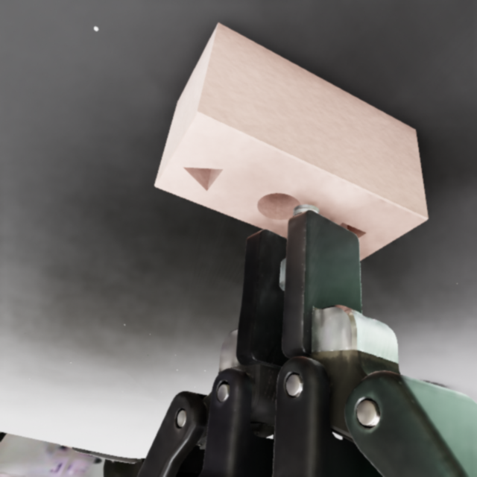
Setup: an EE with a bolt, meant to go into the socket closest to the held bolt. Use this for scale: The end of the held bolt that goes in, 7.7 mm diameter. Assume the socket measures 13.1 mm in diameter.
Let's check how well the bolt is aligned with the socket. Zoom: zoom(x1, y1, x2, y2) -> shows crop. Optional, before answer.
zoom(200, 90, 390, 280)
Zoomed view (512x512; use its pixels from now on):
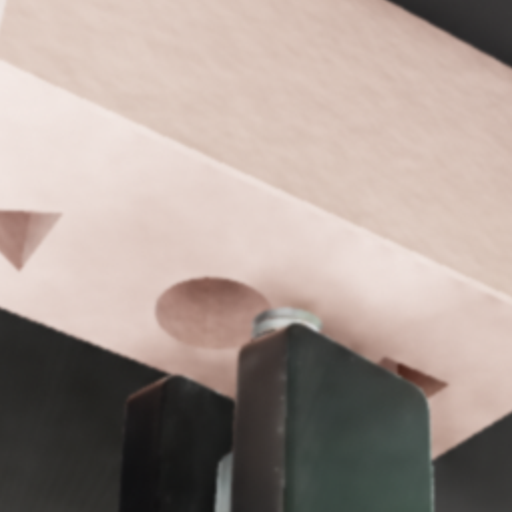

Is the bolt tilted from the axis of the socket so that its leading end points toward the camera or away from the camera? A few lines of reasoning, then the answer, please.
Leading end at (287, 325)
10 mm back along its center line: (282, 407)
If it were straight, that would be at (284, 401)
The difference has a component of 6.5 px away from the camera
At about 5.17 px/mm, that's 6.5 / 5.17 = 1.3 mm
Its rear end leans asin(1.3 / 10) = 7° that way, so its leading end points toward the camera
=> toward

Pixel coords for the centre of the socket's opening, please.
(213, 314)

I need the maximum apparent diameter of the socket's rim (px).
119 px

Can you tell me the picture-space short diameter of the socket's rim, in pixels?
72 px

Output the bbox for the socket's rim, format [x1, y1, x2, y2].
[154, 277, 273, 349]

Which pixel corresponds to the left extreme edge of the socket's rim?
(154, 311)

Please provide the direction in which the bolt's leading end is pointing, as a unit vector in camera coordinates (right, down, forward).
[0.11, -0.90, 0.43]

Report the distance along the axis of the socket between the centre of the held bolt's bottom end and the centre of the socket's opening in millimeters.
0.7 mm

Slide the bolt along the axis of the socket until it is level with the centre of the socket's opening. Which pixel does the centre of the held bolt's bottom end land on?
(287, 320)
